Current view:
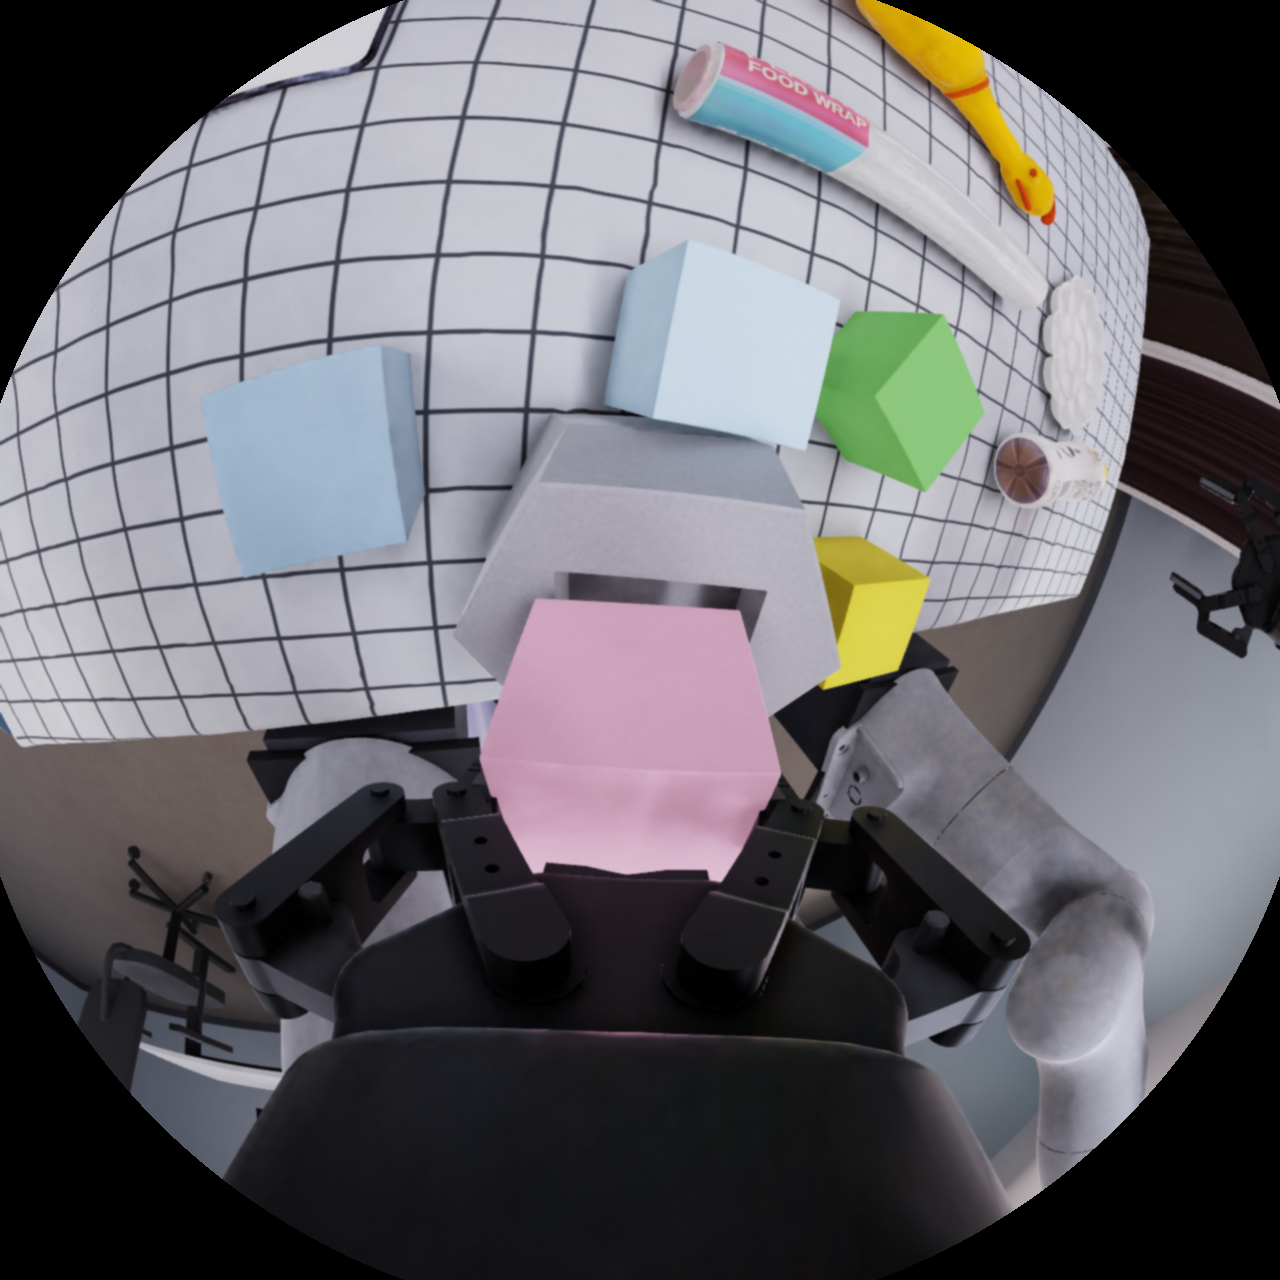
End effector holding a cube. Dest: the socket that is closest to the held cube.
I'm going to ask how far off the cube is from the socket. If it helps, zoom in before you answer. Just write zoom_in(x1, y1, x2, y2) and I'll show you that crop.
zoom_in(460, 520, 980, 1040)
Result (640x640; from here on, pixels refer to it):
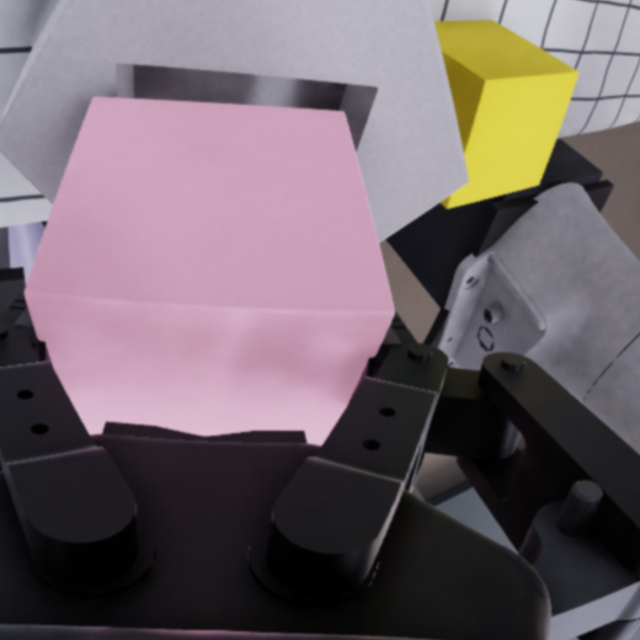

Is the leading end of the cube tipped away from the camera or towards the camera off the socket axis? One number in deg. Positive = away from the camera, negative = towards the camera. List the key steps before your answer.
If it were straight, the cube would be seen about 51° from end-on
It's seen about 42° from end-on
Its tail end leans 51 - 42 = 9° towards the camera, so its leading end points away from the camera
Final answer: 9

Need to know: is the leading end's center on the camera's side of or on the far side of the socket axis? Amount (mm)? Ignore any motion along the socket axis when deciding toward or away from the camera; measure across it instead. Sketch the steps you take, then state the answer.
Leading end at (212, 198), socket at (235, 164)
Gap along the axis ≈ 10.0 mm
Pushed straight in, it lands at (214, 174)
Its miss has a component of 10.4 px away from the camera
Scale that way ≈ 2.11 px/mm
Offset = 10.4 / 2.11 = 4.9 mm
Final answer: 4.9 mm to the far side

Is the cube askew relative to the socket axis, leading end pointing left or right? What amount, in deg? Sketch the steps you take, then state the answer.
Leading end at (212, 198)
50 mm back along its center line: (206, 332)
If it were straight, that would be at (204, 347)
The difference has a component of 2.2 px right
At about 3.96 px/mm, that's 2.2 / 3.96 = 0.6 mm
Its tail end leans asin(0.6 / 50) = 1° that way, so its leading end points left
Final answer: 1 deg left

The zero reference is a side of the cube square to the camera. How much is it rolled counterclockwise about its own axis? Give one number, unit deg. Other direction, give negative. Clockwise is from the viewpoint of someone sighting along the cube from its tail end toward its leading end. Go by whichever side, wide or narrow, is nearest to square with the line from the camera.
-1

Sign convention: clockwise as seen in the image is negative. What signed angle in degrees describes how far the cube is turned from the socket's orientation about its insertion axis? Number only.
2

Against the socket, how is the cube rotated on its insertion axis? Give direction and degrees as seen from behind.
Anticlockwise 2°

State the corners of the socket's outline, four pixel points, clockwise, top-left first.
(115, 63), (378, 87), (323, 239), (125, 224)

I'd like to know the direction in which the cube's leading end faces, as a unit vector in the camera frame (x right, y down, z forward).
[0.02, -0.60, 0.80]
